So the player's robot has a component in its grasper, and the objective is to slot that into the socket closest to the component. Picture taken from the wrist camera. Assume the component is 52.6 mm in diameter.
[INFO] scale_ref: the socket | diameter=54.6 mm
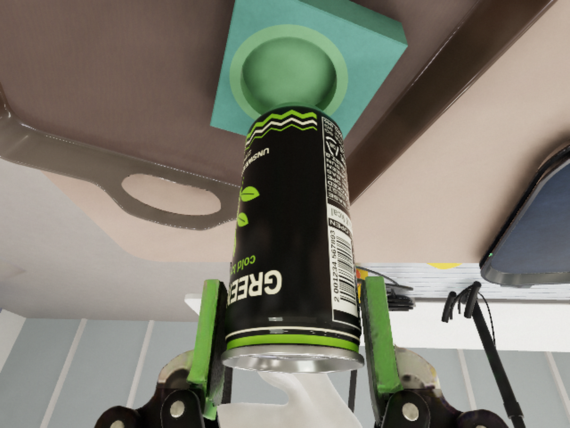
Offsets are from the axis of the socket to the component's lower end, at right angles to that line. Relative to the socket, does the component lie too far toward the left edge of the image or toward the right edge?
It lies too far toward the right edge.

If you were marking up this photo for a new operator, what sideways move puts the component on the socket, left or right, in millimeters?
Left, 4.9 mm

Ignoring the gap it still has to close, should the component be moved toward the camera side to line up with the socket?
Yes

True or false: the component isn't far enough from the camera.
False

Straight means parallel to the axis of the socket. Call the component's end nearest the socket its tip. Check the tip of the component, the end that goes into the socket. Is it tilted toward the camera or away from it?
Toward the camera

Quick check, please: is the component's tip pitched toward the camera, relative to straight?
Yes

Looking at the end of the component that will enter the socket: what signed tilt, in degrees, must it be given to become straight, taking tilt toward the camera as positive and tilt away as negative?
-2°
